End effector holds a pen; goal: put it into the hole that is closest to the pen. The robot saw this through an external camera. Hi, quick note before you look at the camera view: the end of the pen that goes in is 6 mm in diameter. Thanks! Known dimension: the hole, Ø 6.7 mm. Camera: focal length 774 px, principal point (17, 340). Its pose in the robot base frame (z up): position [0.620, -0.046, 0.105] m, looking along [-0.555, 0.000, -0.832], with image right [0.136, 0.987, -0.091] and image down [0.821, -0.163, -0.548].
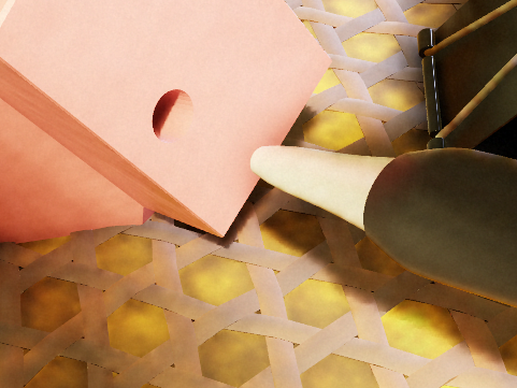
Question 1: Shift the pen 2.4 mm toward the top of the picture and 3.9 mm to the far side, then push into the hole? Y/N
Yes. It's already straight, so go ahead.

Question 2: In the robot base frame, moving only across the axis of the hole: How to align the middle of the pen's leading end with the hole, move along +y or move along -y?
+y

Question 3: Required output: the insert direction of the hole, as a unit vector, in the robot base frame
[-0.81, -0.42, -0.41]

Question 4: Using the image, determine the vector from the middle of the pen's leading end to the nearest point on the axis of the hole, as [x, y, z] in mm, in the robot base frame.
[-1.9, 4.1, -0.3]

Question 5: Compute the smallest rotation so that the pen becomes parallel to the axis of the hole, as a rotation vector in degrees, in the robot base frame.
[-1, 0, 2]

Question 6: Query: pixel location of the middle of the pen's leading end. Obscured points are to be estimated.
(258, 159)

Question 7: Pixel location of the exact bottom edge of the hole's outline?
(165, 142)

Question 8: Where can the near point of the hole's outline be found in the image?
(153, 111)

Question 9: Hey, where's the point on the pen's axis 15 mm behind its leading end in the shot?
(375, 193)

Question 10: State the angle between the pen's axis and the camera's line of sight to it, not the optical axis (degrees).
46

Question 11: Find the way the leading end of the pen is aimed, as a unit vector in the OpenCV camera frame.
[-0.46, -0.39, 0.80]

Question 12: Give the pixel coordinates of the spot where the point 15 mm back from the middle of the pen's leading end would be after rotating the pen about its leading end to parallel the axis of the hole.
(379, 191)

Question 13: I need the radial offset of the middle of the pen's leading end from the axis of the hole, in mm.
4.6
